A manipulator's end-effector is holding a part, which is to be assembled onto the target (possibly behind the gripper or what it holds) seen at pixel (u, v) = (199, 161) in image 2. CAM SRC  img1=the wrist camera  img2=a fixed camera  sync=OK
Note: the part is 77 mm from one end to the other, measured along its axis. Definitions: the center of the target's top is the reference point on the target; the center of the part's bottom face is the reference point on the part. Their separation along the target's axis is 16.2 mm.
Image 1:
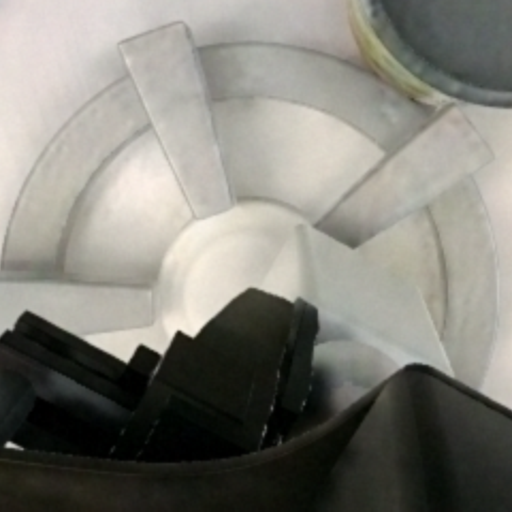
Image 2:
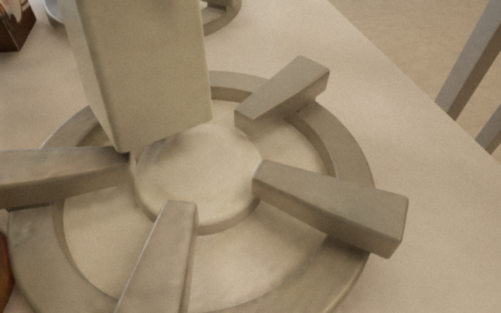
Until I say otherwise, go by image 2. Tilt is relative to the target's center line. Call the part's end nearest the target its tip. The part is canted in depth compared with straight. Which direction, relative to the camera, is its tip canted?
Toward the camera
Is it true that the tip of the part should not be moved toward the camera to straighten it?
Yes
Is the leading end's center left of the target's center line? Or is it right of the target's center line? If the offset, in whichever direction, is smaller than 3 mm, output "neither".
left
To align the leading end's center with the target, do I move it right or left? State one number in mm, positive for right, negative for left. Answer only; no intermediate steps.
+13.5
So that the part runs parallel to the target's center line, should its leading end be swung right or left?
right
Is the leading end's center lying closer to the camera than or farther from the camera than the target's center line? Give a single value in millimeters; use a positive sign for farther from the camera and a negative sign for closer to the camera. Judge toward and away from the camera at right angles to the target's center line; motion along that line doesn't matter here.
+13.6
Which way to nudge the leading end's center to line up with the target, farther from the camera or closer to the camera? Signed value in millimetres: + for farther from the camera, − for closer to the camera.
-13.6
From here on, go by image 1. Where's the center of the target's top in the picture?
x=248, y=296
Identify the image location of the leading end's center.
x=325, y=315
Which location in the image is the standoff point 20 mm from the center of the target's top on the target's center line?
x=242, y=314
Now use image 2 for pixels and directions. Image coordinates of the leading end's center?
x=150, y=110
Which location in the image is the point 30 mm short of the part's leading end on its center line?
x=132, y=25
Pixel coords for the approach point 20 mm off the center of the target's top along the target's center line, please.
x=194, y=121
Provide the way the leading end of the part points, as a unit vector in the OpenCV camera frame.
[-0.03, 0.72, 0.69]
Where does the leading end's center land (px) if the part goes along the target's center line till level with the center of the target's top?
x=158, y=142
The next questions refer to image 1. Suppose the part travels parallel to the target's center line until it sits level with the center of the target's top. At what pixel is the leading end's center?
x=324, y=301
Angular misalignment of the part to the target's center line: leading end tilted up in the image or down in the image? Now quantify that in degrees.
up, 4°
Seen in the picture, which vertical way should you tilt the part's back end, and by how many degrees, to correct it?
Up, 4°
